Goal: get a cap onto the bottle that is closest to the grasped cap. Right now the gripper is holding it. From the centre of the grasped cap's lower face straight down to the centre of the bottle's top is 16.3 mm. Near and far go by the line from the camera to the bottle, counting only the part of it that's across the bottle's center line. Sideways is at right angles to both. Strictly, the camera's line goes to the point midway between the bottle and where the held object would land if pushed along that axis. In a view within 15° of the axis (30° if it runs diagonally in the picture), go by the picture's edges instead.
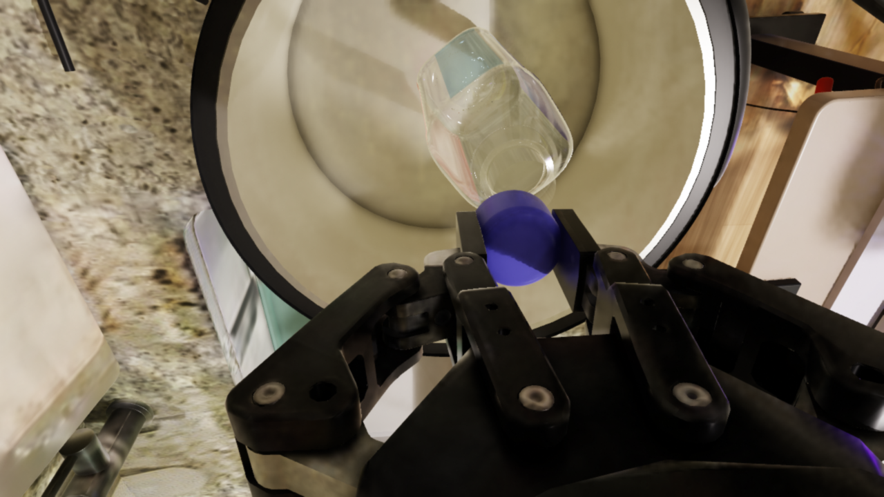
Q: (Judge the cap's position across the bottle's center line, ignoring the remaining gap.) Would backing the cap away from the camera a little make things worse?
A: Yes

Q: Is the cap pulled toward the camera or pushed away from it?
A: pushed

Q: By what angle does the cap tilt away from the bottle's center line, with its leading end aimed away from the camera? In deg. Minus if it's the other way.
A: 8

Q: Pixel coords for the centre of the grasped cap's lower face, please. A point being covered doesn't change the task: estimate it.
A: (510, 229)

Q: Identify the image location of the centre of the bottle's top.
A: (524, 190)

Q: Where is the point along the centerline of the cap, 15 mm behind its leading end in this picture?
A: (518, 246)

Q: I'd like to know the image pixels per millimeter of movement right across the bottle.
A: 2.6

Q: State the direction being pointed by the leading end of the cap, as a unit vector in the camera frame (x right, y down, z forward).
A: [-0.04, -0.44, 0.90]

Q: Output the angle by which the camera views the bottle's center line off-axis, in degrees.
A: 31

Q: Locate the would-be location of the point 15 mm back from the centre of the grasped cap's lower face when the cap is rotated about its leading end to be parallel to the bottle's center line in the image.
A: (519, 251)

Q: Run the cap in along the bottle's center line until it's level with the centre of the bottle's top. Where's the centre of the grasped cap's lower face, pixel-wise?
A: (502, 208)
